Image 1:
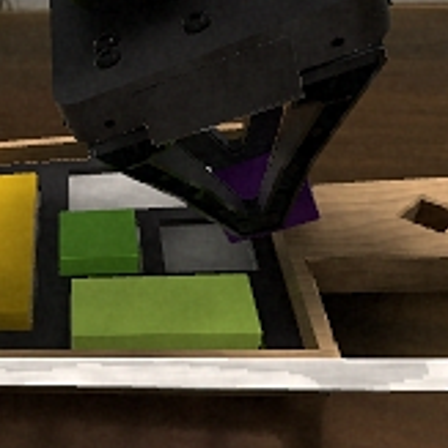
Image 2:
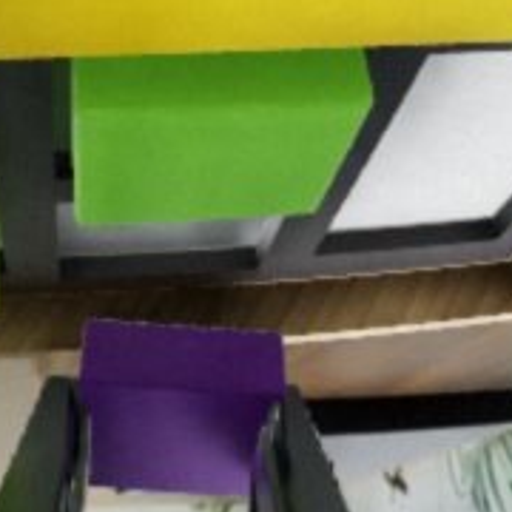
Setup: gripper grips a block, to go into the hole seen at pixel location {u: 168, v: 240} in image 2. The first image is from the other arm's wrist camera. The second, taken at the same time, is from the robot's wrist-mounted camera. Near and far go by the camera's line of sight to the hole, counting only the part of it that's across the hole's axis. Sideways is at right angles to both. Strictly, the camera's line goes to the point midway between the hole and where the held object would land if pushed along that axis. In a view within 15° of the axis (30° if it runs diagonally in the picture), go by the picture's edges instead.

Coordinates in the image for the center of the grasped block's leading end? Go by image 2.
(175, 382)

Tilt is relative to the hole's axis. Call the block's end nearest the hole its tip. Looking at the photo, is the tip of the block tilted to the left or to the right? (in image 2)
To the right.

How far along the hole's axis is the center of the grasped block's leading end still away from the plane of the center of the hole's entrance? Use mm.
15.8 mm

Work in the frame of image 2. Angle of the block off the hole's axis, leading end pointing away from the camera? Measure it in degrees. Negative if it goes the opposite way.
25

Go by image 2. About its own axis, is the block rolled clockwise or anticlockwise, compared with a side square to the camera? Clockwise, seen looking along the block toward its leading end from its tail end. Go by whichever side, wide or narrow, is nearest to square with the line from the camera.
Clockwise

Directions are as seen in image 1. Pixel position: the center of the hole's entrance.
(205, 243)

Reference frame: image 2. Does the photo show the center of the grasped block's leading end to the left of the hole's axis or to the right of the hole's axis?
Left

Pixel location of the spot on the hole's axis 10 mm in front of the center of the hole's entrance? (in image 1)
(209, 221)

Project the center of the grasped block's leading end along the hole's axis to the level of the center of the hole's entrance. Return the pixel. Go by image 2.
(167, 280)

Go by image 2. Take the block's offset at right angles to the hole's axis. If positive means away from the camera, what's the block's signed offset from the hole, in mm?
+17.7 mm

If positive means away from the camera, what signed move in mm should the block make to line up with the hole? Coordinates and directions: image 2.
-17.7 mm

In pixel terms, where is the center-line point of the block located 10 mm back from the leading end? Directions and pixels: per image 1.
(259, 185)

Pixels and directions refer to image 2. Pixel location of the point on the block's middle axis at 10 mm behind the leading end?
(173, 439)

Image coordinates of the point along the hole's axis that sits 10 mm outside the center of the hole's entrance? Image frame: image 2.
(174, 310)

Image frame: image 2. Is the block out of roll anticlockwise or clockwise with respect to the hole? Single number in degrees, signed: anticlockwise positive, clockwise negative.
-1

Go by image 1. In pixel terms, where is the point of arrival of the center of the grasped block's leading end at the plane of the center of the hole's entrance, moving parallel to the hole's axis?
(259, 238)

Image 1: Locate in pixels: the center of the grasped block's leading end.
(267, 203)

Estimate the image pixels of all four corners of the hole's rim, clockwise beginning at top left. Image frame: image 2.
(55, 203), (297, 190), (259, 268), (58, 279)
